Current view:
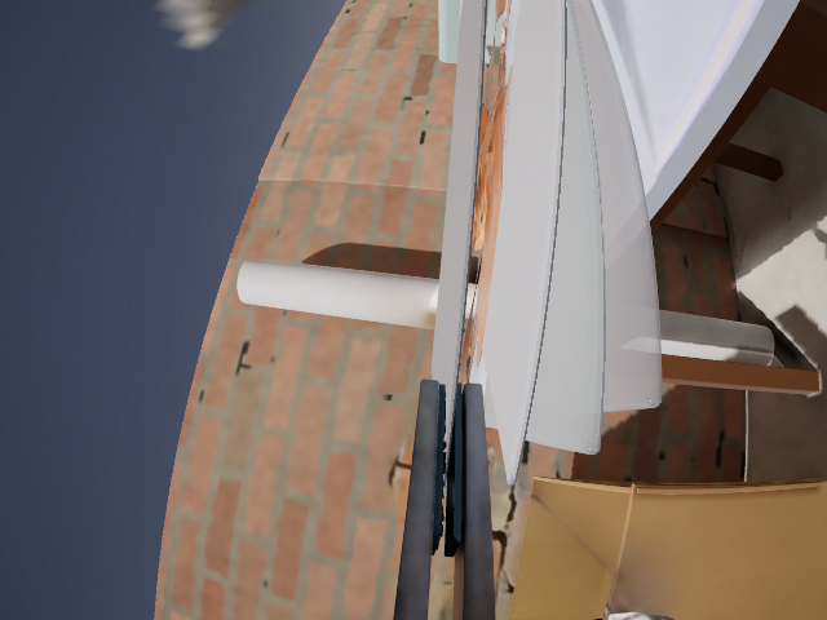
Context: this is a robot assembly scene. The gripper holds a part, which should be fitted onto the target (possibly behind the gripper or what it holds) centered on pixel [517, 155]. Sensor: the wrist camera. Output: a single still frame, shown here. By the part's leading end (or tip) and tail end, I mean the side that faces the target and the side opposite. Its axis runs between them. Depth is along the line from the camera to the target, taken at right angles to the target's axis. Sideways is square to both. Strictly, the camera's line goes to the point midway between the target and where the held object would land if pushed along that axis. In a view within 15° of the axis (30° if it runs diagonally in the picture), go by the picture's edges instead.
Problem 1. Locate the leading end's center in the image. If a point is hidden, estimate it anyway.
(461, 155)
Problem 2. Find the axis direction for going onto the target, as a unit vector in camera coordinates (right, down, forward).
[0.99, 0.13, -0.11]
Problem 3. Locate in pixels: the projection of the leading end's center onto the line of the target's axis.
(462, 148)
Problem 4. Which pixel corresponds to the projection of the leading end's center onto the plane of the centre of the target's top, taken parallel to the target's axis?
(516, 161)
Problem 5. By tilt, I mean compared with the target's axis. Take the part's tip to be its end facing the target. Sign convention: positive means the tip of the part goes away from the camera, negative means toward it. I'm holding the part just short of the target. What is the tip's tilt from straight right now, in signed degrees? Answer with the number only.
6
